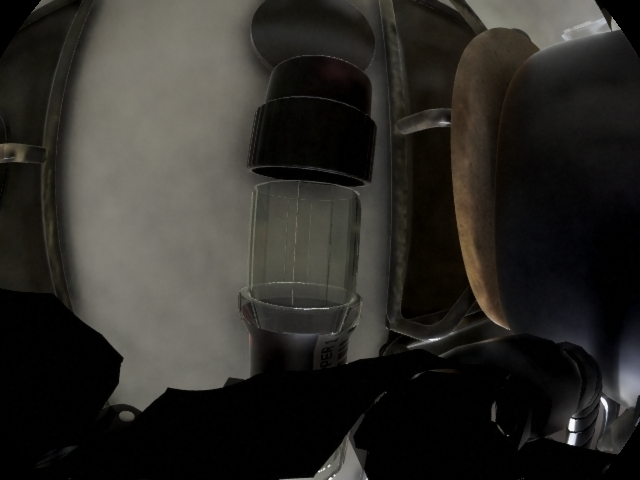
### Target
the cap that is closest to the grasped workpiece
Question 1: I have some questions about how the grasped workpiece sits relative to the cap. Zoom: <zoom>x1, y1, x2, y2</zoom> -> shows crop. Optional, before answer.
<zoom>150, 120, 480, 450</zoom>
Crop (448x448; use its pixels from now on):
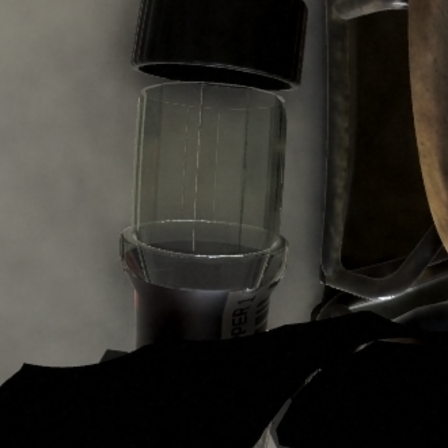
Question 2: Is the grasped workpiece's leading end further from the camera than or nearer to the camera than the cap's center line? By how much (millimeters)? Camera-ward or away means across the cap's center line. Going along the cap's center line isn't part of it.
Unclear from this view: somewhere between 3.0 mm nearer and 10.0 mm further. A closer look or another angle would help.
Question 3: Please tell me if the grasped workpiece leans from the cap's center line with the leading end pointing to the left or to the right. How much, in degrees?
3 deg left
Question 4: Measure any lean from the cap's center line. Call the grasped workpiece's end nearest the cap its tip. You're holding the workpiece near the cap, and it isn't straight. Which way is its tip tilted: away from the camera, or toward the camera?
away
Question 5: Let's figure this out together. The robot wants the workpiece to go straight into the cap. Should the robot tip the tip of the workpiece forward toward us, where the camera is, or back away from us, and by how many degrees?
Forward toward us, 7 degrees.
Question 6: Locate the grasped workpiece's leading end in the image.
(212, 97)
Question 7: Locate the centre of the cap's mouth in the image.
(215, 78)
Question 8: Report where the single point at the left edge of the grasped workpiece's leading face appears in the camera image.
(140, 93)
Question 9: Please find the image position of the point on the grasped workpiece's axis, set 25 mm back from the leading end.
(206, 196)
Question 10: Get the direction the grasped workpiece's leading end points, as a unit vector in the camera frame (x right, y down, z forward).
[0.06, -1.00, -0.01]
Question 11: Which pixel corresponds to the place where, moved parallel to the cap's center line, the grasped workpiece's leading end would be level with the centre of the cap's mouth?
(215, 77)
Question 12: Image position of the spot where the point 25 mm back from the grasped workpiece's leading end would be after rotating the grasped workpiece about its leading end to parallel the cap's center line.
(201, 194)
